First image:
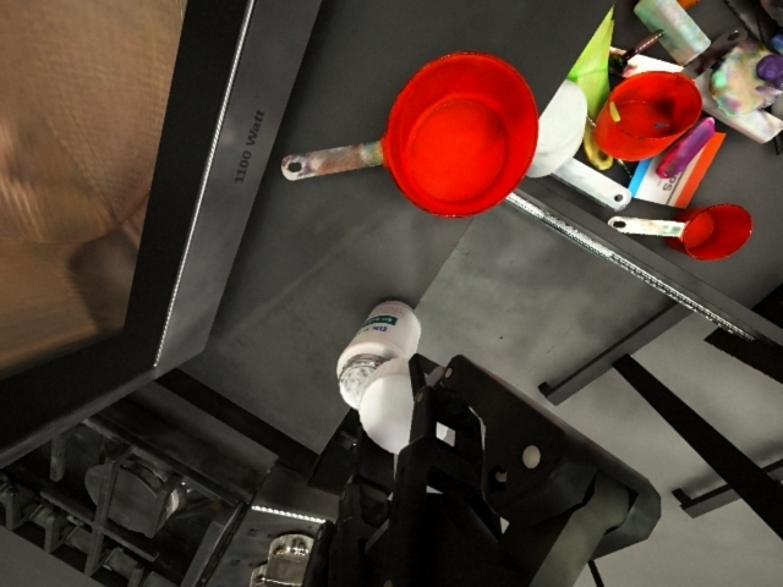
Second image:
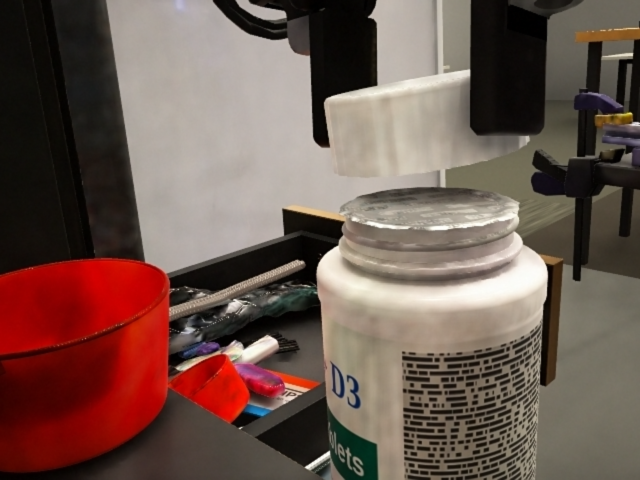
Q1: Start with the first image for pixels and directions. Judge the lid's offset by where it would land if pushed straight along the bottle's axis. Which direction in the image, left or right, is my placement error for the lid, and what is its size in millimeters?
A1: Right, 25.3 mm
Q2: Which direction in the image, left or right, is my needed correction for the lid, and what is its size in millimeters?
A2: Left, 25.3 mm
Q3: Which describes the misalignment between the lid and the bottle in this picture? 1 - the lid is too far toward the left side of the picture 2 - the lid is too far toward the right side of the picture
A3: 2
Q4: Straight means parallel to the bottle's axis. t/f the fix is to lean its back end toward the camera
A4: false
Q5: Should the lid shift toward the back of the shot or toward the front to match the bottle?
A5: Toward the back
